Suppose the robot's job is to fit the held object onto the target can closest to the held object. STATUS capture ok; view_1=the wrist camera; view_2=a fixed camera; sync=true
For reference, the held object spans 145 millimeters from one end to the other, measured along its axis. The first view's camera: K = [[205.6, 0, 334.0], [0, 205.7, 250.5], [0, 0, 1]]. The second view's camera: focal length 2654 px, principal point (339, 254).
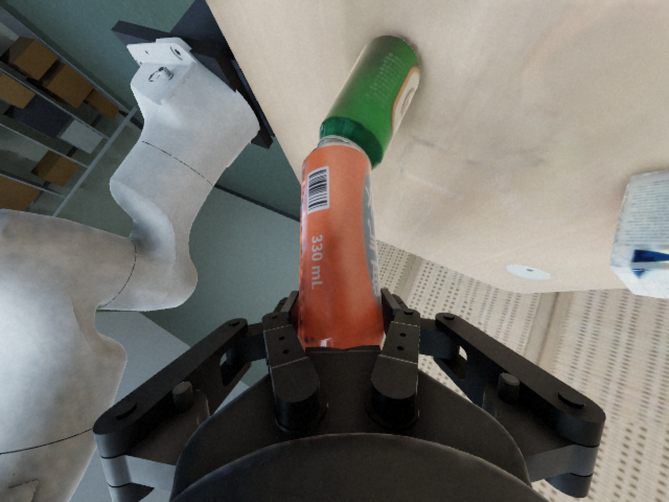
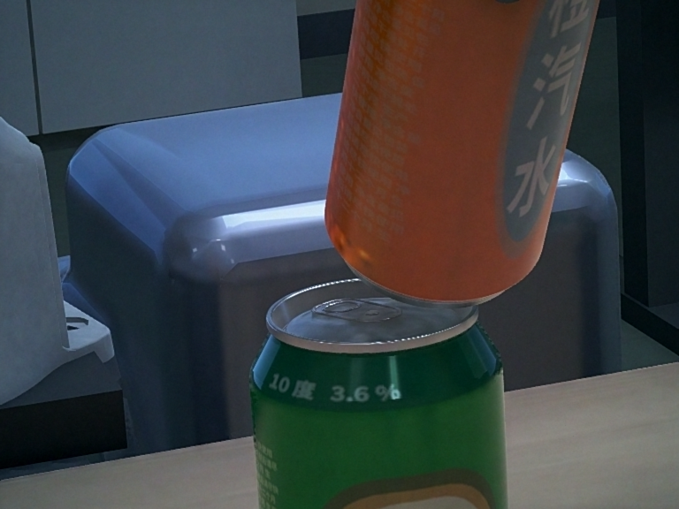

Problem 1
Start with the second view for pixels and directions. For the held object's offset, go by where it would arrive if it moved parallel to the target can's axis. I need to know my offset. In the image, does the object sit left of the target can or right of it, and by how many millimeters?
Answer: Right of it, 15.9 mm
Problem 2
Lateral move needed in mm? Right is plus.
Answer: -15.9 mm
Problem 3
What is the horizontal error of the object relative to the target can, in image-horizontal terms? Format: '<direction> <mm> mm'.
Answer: right 15.9 mm
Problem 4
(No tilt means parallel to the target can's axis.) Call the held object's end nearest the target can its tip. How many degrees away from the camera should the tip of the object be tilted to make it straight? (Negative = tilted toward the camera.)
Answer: -25.3°
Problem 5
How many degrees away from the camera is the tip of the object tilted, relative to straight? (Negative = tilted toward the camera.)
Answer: 25.3°
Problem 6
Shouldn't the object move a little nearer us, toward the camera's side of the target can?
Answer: Yes
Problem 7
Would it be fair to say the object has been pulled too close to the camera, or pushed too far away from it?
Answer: pushed
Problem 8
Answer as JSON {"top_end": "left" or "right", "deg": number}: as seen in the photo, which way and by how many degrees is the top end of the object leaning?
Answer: {"top_end": "right", "deg": 10.1}
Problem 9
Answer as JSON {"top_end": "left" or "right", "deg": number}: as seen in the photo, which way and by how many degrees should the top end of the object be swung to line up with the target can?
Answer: {"top_end": "left", "deg": 10.1}
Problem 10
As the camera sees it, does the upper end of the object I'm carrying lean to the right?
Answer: Yes
